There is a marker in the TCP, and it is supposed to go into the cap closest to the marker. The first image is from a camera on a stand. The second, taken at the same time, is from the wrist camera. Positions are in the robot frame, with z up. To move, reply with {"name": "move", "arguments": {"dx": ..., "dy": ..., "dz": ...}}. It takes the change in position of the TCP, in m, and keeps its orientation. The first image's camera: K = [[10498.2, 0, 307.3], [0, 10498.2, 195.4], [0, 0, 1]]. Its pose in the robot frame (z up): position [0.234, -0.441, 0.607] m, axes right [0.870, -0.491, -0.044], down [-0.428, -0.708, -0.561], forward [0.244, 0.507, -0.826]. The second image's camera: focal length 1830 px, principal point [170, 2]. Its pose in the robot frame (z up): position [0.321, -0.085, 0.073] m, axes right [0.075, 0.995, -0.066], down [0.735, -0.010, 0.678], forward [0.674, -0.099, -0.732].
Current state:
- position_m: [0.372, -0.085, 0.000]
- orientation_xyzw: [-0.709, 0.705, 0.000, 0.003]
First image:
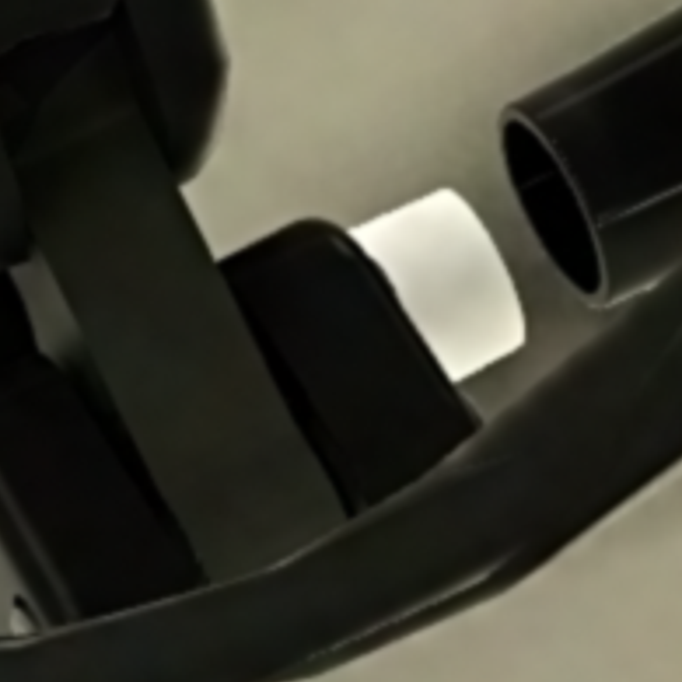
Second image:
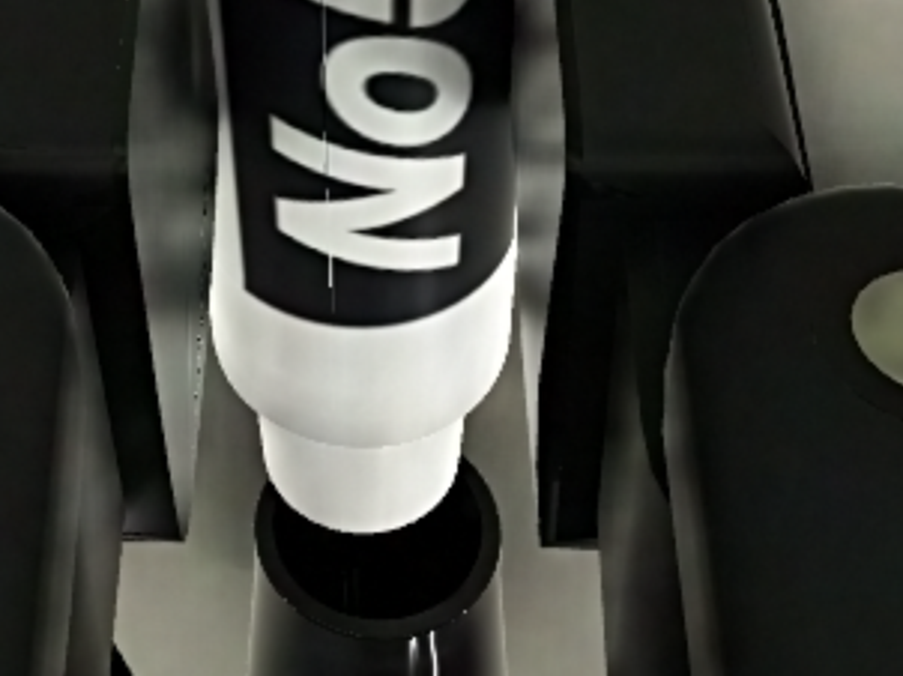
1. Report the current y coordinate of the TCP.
-0.085 m
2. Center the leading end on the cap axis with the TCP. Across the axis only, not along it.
{"name": "move", "arguments": {"dx": 0.000, "dy": 0.001, "dz": 0.002}}
